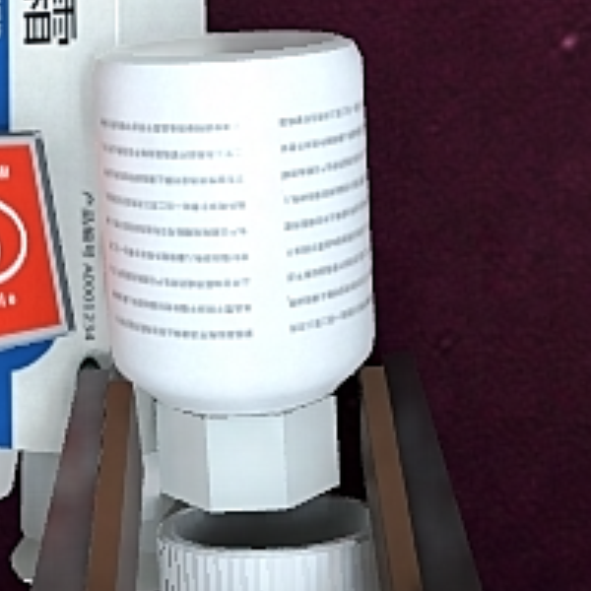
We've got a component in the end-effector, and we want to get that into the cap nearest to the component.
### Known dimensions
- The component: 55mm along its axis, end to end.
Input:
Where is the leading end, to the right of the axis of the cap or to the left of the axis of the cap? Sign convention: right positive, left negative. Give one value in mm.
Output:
-2.5

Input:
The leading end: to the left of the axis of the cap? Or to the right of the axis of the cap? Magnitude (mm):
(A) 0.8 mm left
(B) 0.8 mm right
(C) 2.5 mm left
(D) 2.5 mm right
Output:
C

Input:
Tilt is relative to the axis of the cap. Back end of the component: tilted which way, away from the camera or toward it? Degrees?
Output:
Toward the camera, 9°

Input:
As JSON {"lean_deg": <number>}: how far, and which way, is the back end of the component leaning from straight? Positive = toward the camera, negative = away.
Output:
{"lean_deg": 9}

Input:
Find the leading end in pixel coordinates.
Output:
(250, 474)

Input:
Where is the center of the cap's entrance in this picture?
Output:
(272, 520)

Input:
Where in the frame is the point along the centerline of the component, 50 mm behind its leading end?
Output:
(227, 86)

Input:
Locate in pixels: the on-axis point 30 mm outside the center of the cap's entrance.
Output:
(258, 281)

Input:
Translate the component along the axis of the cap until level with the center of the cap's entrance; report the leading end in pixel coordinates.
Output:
(253, 517)
